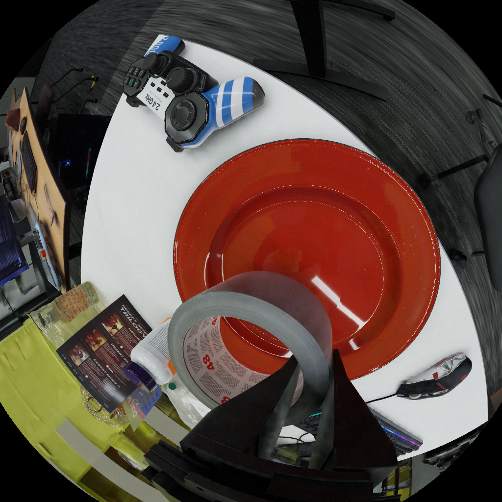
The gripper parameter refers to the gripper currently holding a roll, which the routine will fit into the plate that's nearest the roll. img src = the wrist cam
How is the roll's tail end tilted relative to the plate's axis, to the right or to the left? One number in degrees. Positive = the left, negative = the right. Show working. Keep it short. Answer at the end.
Leading end at (263, 336)
30 mm back along its center line: (248, 358)
If it were straight, that would be at (250, 366)
The difference has a component of 3.7 px to the left
At about 1.54 px/mm, that's 3.7 / 1.54 = 2.4 mm
Its tail end leans asin(2.4 / 30) = 5° that way, so its leading end points to the right
Final answer: 5
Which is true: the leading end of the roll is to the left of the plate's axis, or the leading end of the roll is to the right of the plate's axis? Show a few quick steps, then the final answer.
Leading end at (263, 336), plate at (297, 302)
Gap along the axis ≈ 36.9 mm
Pushed straight in, it lands at (275, 309)
Its miss has a component of 19.2 px to the left
Scale that way ≈ 1.13 px/mm
Offset = 19.2 / 1.13 = 17.0 mm
Final answer: Left
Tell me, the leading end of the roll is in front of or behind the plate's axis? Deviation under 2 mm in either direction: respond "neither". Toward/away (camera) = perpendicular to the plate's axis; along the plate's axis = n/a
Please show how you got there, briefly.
Leading end at (263, 336), plate at (297, 302)
Gap along the axis ≈ 36.9 mm
Pushed straight in, it lands at (275, 309)
Its miss has a component of 12.9 px away from the viewer
Scale that way ≈ 0.9 px/mm
Offset = 12.9 / 0.9 = 14.3 mm
Final answer: Behind
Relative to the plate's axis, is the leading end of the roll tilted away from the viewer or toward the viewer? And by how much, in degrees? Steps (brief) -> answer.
Leading end at (263, 336)
30 mm back along its center line: (248, 358)
If it were straight, that would be at (250, 366)
The difference has a component of 5.6 px toward the viewer
At about 0.84 px/mm, that's 5.6 / 0.84 = 6.7 mm
Its tail end leans asin(6.7 / 30) = 13° that way, so its leading end points away from the viewer
Final answer: Away, 13°
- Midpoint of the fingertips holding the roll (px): (319, 355)
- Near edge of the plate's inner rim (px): (340, 145)
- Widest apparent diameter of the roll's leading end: 131 px
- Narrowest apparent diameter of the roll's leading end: 110 px
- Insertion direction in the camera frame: [0.33, -0.34, 0.88]
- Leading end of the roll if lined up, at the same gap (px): (289, 331)
